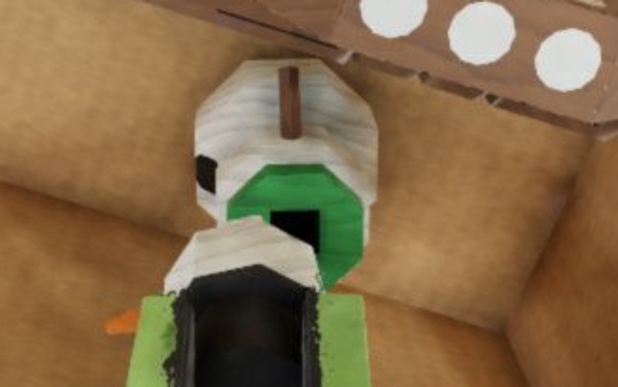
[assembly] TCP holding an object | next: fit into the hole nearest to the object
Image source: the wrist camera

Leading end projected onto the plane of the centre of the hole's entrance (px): (243, 208)
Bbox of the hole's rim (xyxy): [267, 209, 323, 261]
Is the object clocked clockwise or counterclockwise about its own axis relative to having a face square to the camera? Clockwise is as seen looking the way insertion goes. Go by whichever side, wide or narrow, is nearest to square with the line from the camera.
Counterclockwise
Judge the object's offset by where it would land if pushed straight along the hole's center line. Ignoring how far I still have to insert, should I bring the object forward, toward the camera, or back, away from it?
I should bring it back.
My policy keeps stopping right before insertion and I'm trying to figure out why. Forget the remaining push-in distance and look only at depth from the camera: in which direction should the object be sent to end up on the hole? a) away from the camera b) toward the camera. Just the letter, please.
a
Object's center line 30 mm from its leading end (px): (246, 339)
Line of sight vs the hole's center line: 28°
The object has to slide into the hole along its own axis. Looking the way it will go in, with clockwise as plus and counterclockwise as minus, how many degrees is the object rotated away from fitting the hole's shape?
-13°
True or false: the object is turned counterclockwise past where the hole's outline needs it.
True
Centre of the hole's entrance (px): (295, 235)
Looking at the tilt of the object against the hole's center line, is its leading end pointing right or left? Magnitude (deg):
Right, 1°
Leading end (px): (244, 230)
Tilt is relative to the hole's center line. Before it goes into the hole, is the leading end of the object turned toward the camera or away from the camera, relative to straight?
toward
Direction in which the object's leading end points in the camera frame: [0.01, -0.38, 0.93]
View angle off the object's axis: 32°
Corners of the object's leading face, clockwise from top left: (221, 218), (258, 210), (268, 242), (230, 250)
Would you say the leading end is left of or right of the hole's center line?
Left
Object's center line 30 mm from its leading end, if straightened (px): (248, 326)
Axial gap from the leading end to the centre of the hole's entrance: 8.5 mm
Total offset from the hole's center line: 11.0 mm
